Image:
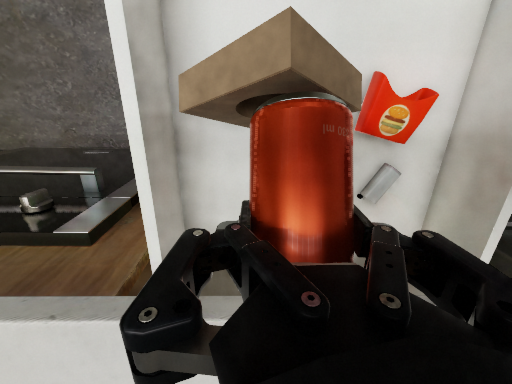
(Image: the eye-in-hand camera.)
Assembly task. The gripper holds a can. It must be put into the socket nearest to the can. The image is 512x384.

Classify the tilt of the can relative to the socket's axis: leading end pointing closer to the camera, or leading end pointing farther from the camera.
Farther
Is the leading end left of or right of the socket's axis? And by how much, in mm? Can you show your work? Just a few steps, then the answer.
Leading end at (299, 108), socket at (278, 109)
Gap along the axis ≈ 8.0 mm
Pushed straight in, it lands at (299, 96)
Its miss has a component of 21.2 px right
Scale that way ≈ 1.4 px/mm
Offset = 21.2 / 1.4 = 15.1 mm
Answer: 15.1 mm right
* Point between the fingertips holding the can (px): (293, 209)
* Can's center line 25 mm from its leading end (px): (299, 145)
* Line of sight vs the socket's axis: 73°
